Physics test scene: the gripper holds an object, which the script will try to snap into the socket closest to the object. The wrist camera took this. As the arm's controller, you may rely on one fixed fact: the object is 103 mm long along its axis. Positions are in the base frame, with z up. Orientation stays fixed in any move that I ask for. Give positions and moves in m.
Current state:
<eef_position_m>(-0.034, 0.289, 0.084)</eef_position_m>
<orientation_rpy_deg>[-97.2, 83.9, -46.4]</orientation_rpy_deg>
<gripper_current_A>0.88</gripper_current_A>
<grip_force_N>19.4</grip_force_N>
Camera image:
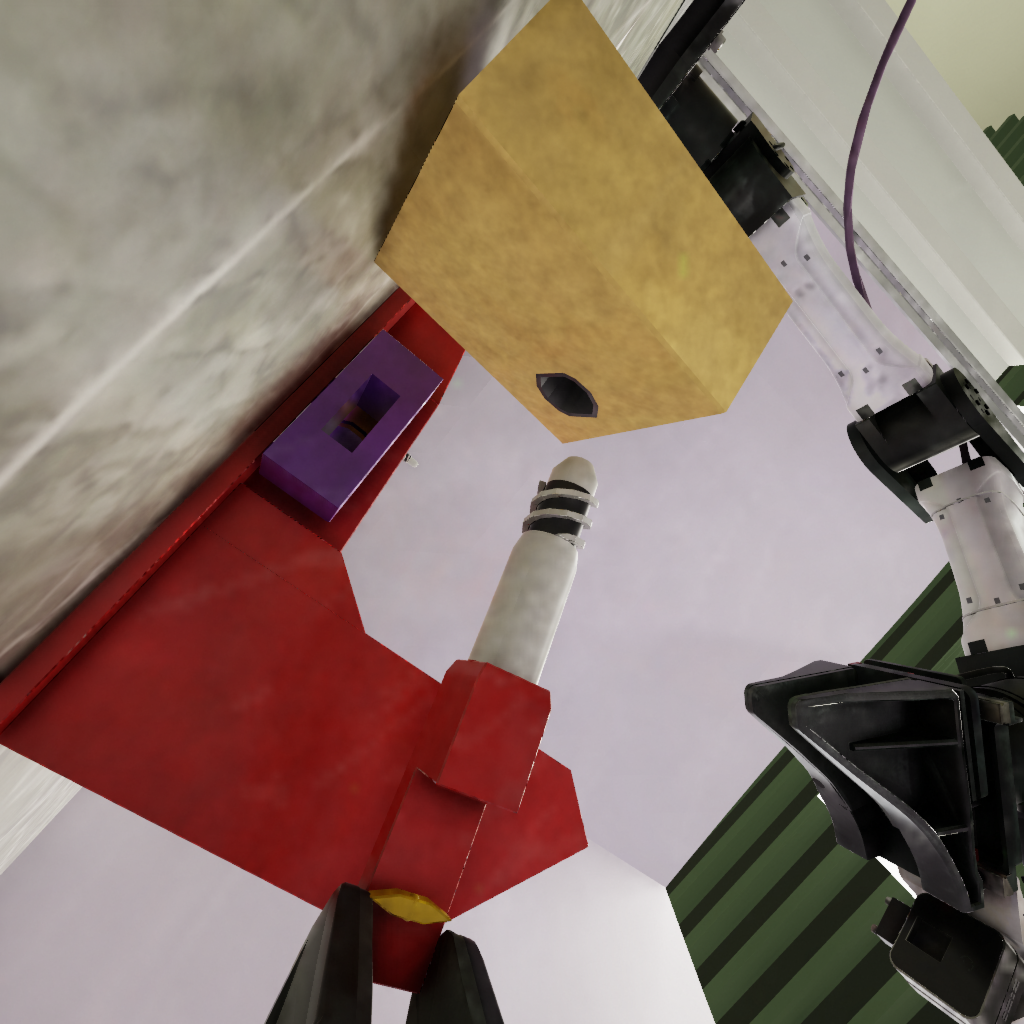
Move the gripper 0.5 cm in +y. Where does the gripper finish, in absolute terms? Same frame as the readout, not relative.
(-0.034, 0.294, 0.084)
